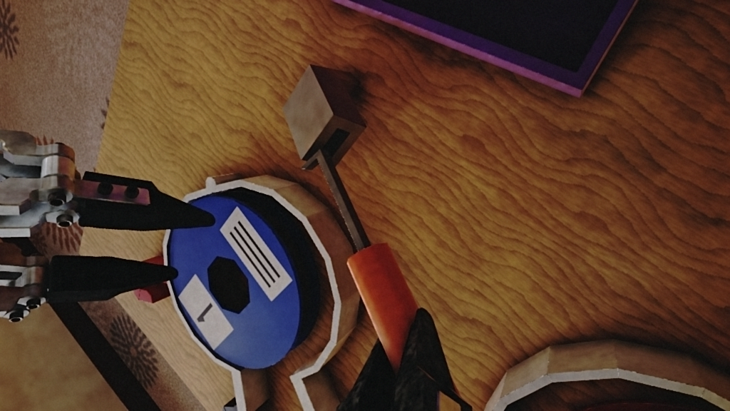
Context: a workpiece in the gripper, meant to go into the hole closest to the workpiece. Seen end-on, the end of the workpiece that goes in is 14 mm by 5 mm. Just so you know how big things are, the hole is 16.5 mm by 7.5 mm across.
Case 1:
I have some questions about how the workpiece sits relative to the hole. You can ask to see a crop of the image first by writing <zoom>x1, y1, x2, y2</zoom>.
<zoom>220, 90, 410, 280</zoom>
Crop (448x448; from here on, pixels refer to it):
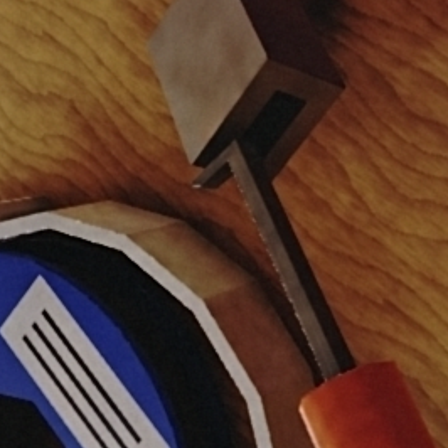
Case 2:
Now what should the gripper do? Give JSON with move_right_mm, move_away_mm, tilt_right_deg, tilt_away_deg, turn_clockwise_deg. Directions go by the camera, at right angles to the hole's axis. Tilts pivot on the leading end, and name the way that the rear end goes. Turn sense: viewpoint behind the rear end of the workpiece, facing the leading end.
{"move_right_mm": 10.8, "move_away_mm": -1.8, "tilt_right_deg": -2, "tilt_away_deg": -15, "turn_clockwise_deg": -6}
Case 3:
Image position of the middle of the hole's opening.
[268, 127]
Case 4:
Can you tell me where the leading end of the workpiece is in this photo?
[220, 161]
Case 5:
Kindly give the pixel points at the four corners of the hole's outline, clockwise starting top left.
[276, 89], [307, 101], [260, 162], [229, 153]
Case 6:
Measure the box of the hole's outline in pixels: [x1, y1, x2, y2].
[229, 89, 307, 162]
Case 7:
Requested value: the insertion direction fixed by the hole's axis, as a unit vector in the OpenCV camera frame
[-0.34, -0.75, 0.56]
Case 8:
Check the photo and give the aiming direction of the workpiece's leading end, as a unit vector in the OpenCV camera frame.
[-0.41, -0.85, 0.33]
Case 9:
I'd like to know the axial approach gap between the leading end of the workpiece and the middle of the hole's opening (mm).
2
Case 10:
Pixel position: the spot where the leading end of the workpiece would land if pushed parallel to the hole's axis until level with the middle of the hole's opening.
[218, 155]
